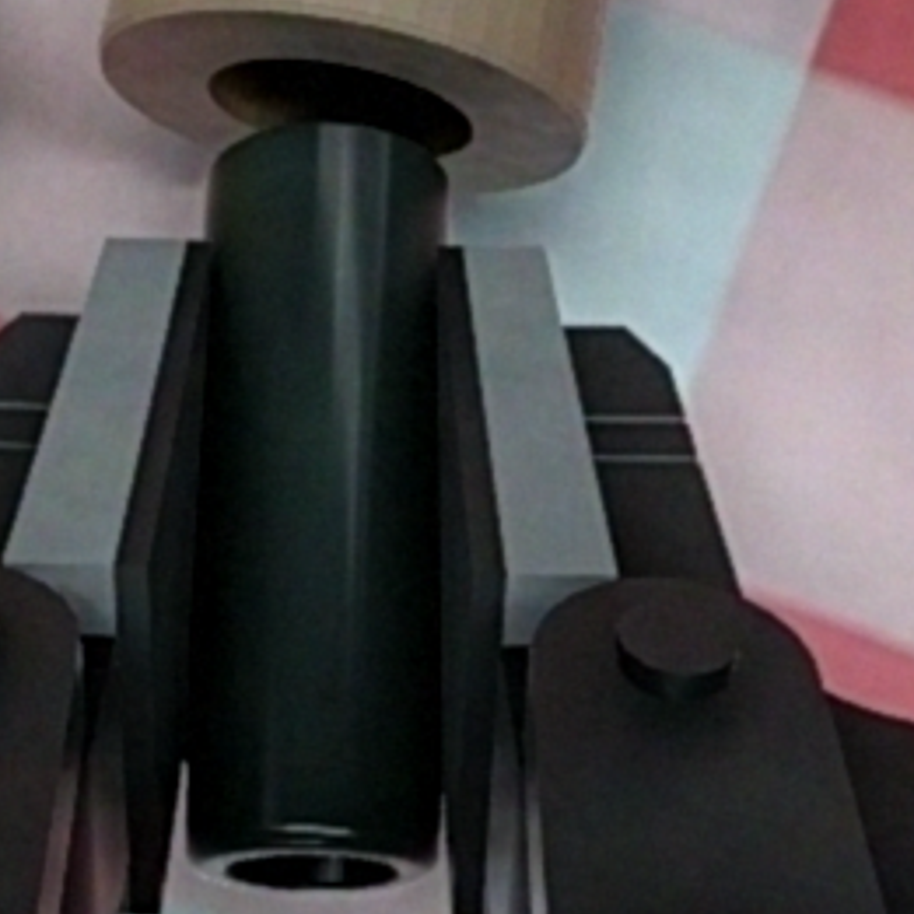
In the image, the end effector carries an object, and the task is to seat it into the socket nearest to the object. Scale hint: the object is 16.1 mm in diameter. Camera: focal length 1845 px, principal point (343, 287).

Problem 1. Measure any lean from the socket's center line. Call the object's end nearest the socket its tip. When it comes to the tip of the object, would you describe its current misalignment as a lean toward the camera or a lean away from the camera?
Away
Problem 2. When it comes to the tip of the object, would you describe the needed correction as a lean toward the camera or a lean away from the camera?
Toward
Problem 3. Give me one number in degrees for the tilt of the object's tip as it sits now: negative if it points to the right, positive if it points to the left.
+8°
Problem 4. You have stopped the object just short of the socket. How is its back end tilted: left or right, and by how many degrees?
Right, 8°
